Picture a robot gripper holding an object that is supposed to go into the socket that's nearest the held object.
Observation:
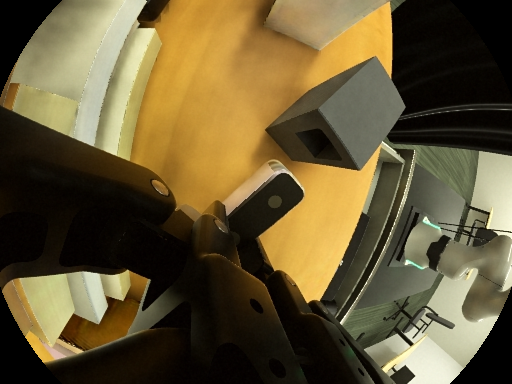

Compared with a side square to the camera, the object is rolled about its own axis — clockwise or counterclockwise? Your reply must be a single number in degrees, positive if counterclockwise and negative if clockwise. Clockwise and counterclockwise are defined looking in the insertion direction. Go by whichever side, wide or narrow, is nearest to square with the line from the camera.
-20
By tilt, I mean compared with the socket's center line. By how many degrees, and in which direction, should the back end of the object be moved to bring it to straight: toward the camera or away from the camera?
11°, toward the camera
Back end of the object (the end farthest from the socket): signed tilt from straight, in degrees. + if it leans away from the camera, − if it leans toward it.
11°
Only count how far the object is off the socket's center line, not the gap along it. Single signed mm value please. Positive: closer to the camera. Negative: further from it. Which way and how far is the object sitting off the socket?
2
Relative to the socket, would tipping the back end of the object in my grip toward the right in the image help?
Yes
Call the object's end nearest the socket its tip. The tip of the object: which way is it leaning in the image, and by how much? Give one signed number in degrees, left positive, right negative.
-4°
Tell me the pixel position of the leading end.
[290, 173]
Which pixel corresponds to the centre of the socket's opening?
[317, 145]
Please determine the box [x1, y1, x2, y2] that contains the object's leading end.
[275, 156, 309, 193]
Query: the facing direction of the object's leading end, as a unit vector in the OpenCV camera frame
[0.73, -0.65, -0.18]
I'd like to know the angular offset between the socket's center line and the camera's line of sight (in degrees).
66
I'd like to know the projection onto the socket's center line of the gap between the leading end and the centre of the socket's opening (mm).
20
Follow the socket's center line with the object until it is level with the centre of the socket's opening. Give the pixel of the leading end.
[318, 144]
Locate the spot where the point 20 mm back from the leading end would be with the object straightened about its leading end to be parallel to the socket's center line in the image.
[260, 204]
